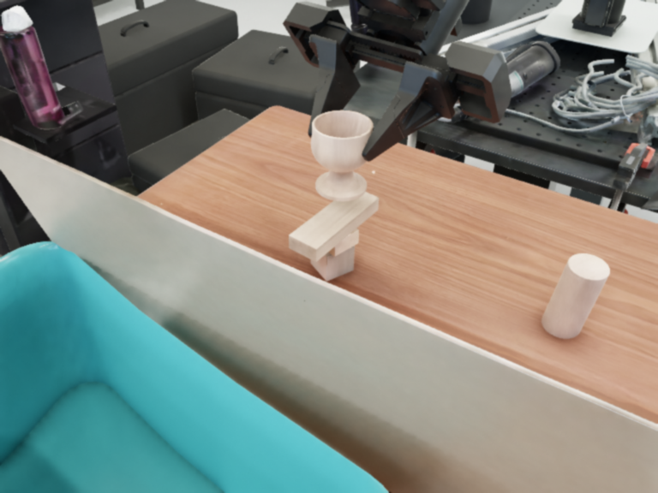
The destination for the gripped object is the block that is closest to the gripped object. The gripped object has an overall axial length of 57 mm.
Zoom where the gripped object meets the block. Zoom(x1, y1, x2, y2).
zoom(270, 70, 460, 260)
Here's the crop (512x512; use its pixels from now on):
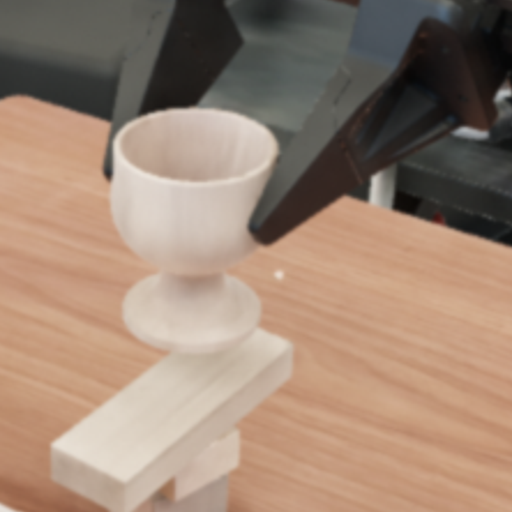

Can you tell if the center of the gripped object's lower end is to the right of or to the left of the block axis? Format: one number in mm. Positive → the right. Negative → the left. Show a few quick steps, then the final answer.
Leading end at (191, 316), block at (176, 391)
Gap along the axis ≈ 31.7 mm
Pushed straight on, it lands at (189, 399)
Its miss has a component of 13.5 px to the right
Scale that way ≈ 3.18 px/mm
Offset = 13.5 / 3.18 = 4.2 mm
So: 4.2

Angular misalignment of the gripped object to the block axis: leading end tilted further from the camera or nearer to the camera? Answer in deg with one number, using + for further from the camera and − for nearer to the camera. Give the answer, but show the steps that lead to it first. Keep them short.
Leading end at (191, 316)
50 mm back along its center line: (195, 167)
If it were straight, that would be at (195, 169)
The difference has a component of 2.0 px further from the camera
At about 1.77 px/mm, that's 2.0 / 1.77 = 1.1 mm
Its rear end leans asin(1.1 / 50) = 1° that way, so its leading end points nearer to the camera
So: -1

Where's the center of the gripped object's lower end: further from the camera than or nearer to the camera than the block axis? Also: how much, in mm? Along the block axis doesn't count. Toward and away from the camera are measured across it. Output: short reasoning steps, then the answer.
Leading end at (191, 316), block at (176, 391)
Gap along the axis ≈ 31.7 mm
Pushed straight on, it lands at (189, 399)
Its miss has a component of 8.5 px nearer to the camera
Scale that way ≈ 1.92 px/mm
Offset = 8.5 / 1.92 = 4.4 mm
So: 4.4 mm nearer

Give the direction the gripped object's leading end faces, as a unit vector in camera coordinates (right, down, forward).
[-0.01, 0.78, 0.62]

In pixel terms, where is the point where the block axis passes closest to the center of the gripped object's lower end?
(177, 307)
